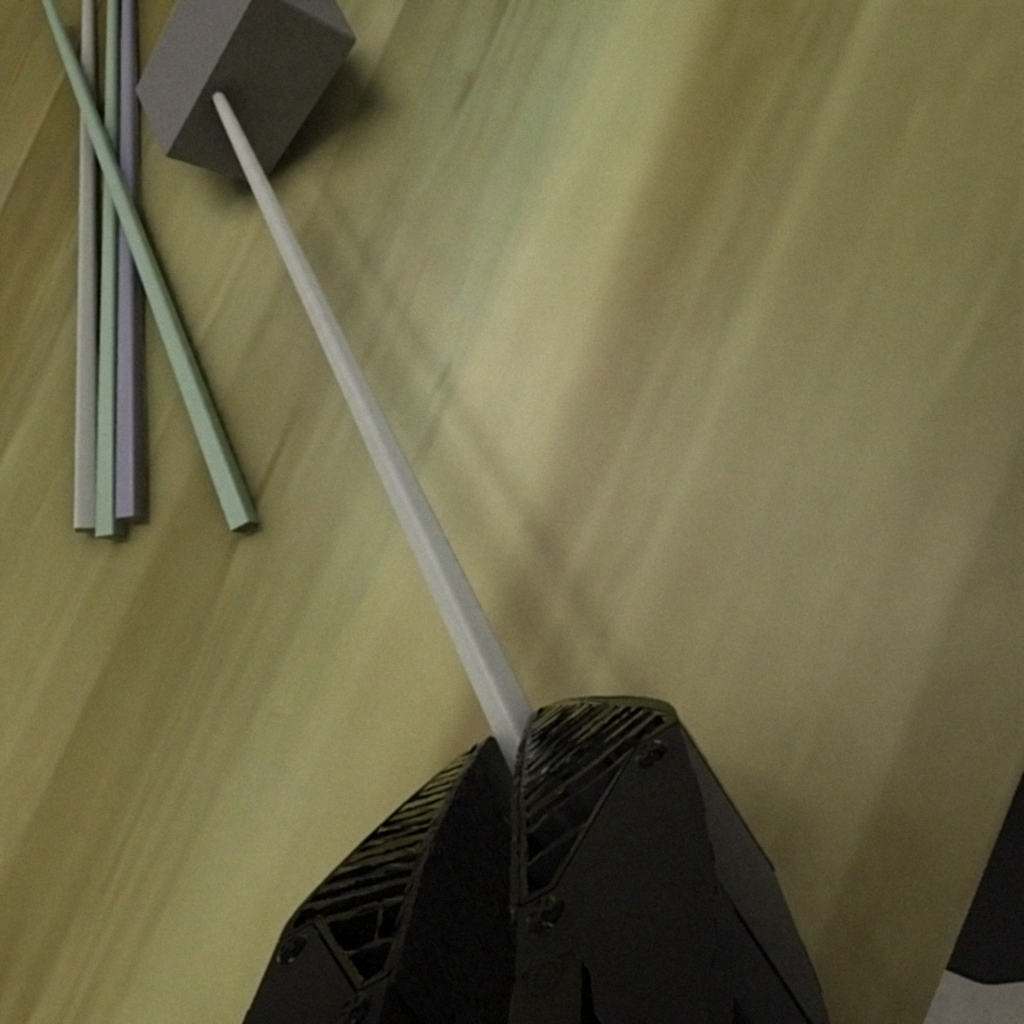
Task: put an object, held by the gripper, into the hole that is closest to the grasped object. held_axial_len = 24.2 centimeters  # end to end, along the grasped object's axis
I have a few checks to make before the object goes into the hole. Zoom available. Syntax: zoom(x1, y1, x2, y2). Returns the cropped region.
zoom(160, 50, 280, 170)
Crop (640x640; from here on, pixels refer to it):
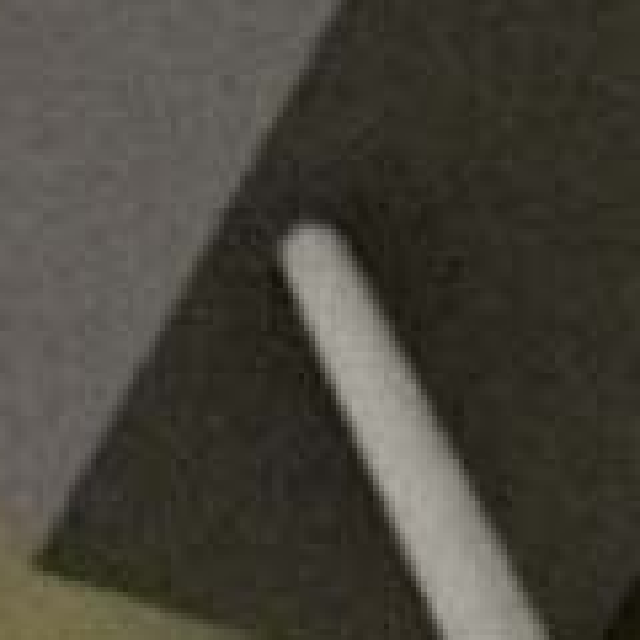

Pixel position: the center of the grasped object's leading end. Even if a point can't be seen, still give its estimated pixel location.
[311, 248]

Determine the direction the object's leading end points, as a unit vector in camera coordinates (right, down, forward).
[-0.43, -0.80, 0.42]

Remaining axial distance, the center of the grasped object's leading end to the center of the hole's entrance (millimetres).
1.4 mm

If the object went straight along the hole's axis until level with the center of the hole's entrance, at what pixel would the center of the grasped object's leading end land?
[303, 231]

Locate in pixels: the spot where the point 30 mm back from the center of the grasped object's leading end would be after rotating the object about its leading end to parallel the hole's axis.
[486, 623]

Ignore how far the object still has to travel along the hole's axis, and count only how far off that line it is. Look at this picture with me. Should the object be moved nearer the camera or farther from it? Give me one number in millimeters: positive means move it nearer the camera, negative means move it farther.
-3.2 mm

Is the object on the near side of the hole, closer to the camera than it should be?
Yes

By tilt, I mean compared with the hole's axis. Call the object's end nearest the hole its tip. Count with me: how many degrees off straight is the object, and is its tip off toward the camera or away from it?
9.7 degrees, away from the camera.

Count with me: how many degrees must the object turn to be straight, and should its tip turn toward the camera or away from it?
9.7 degrees, toward the camera.
